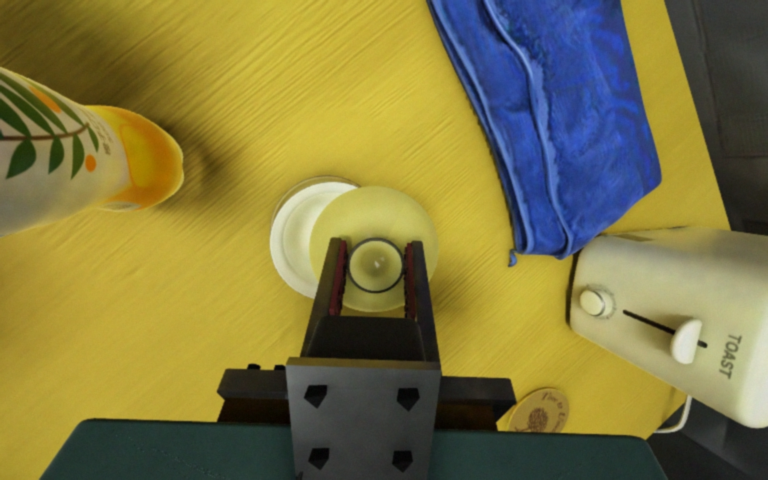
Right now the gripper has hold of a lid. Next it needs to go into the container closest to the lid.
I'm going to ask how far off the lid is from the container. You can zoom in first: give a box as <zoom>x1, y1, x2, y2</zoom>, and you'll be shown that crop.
<zoom>220, 0, 540, 320</zoom>
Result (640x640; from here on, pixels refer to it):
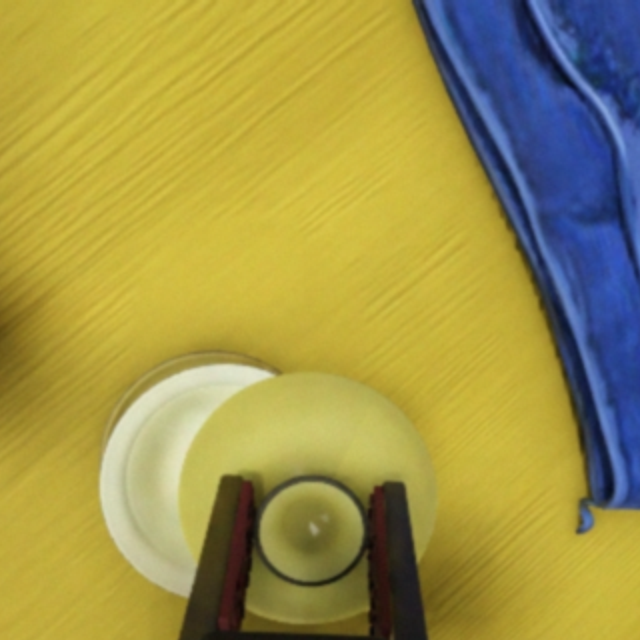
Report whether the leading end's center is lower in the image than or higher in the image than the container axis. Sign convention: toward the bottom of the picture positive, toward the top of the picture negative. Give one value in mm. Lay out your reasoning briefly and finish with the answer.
Leading end at (309, 502), container at (229, 487)
Gap along the axis ≈ 52.1 mm
Pushed straight in, it lands at (277, 468)
Its miss has a component of 16.7 px toward the top of the picture
Scale that way ≈ 2.63 px/mm
Offset = 16.7 / 2.63 = 6.3 mm
=> -6.3
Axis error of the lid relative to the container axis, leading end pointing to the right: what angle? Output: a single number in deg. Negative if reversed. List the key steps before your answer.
Leading end at (309, 502)
30 mm back along its center line: (311, 531)
If it were straight, that would be at (336, 532)
The difference has a component of 24.6 px to the left
At about 4.02 px/mm, that's 24.6 / 4.02 = 6.1 mm
Its back end leans asin(6.1 / 30) = 12° that way, so its leading end points to the right
=> 12
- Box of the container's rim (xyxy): [105, 369, 341, 596]
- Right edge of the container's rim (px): (343, 480)
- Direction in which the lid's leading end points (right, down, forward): [-0.05, -0.20, 0.98]
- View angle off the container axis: 14°
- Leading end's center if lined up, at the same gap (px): (247, 528)
